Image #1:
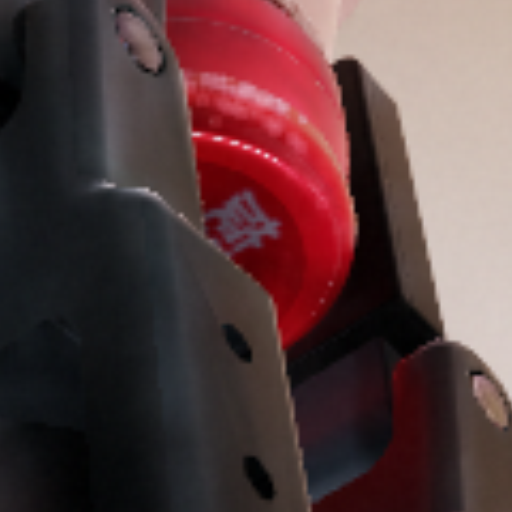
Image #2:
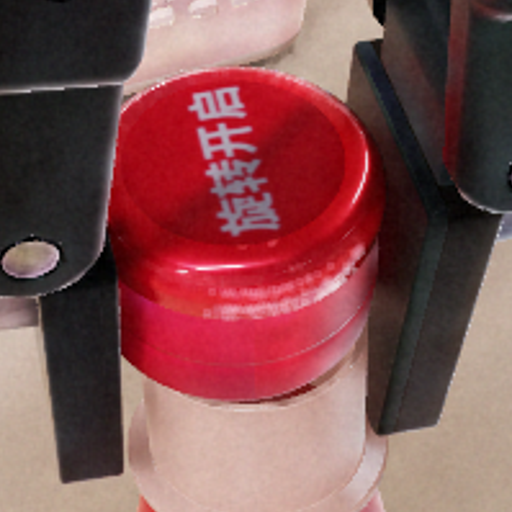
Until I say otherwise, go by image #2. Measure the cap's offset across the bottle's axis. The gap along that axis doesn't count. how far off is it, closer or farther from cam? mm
farther, 1.8 mm

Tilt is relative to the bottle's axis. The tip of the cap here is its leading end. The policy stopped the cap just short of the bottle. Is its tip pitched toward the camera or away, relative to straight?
Its tip is pitched away from the camera.

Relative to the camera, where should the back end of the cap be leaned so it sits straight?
Away from the camera

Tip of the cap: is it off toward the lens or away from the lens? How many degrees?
Away from the lens, 11°

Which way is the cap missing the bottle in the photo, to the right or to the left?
It's missing it to the left.

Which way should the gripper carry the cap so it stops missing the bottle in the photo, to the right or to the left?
It should carry it to the right.

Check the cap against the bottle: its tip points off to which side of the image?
Left
